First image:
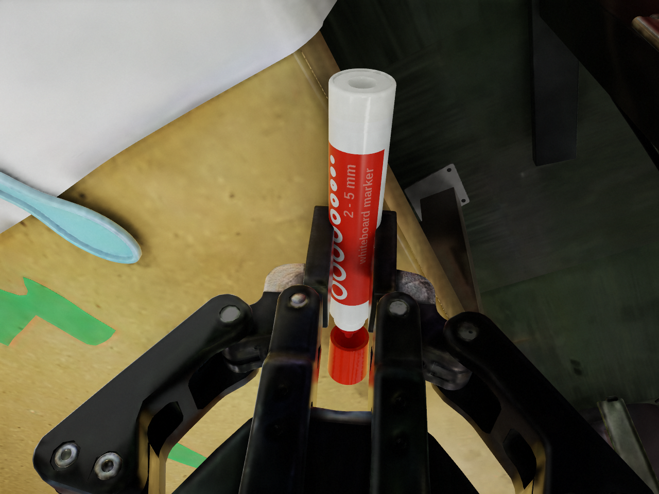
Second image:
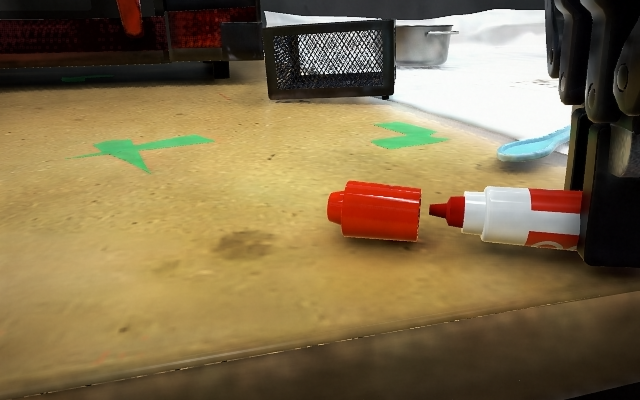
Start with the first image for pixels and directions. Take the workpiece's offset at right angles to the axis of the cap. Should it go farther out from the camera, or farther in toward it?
Farther out from the camera, 2.0 mm.
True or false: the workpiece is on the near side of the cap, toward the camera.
True
